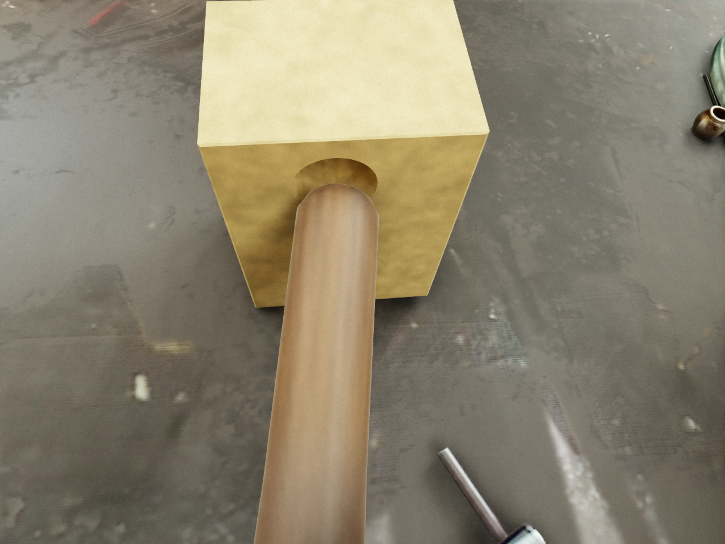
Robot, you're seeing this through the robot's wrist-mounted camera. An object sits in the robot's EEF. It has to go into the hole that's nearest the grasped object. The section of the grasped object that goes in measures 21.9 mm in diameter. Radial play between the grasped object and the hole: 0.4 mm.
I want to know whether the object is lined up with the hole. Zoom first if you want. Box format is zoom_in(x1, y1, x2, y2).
zoom_in(80, 50, 480, 450)
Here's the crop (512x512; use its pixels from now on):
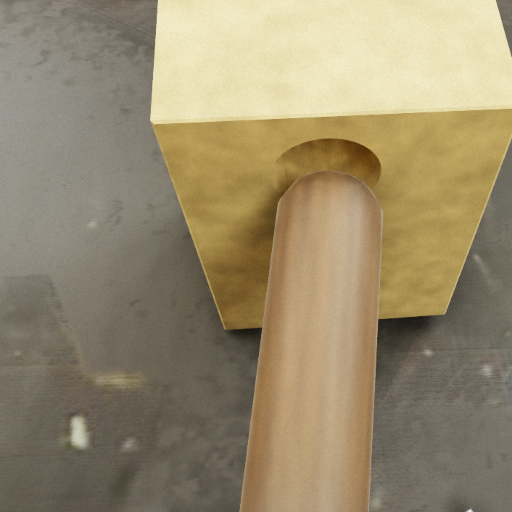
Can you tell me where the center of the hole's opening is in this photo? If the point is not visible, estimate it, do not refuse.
[326, 174]
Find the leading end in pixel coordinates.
[331, 194]
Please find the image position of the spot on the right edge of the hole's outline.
[381, 170]
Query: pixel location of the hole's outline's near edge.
[323, 138]
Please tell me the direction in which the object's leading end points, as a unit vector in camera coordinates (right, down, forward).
[0.05, -0.88, 0.48]
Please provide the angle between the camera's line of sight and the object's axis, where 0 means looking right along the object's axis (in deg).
54°
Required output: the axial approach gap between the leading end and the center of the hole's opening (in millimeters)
2.1 mm
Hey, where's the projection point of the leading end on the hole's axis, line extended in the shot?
[327, 183]
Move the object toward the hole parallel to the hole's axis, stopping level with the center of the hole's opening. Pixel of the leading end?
[331, 186]
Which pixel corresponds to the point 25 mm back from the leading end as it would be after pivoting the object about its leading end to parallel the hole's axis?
[341, 300]
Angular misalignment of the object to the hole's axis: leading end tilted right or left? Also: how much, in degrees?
Right, 8°
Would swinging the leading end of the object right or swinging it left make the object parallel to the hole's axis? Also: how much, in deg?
Left, 8°
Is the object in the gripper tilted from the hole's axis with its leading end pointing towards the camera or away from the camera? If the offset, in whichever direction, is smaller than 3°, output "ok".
ok
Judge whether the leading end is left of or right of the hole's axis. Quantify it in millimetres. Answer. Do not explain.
Right, 0.8 mm
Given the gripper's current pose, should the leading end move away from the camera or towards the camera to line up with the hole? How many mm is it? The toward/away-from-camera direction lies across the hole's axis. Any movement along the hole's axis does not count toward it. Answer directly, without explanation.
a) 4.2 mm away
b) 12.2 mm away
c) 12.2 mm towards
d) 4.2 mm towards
d
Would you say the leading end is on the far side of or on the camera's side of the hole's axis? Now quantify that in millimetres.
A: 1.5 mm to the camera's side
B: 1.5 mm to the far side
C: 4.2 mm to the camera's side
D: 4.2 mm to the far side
D
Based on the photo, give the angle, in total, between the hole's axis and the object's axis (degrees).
9°
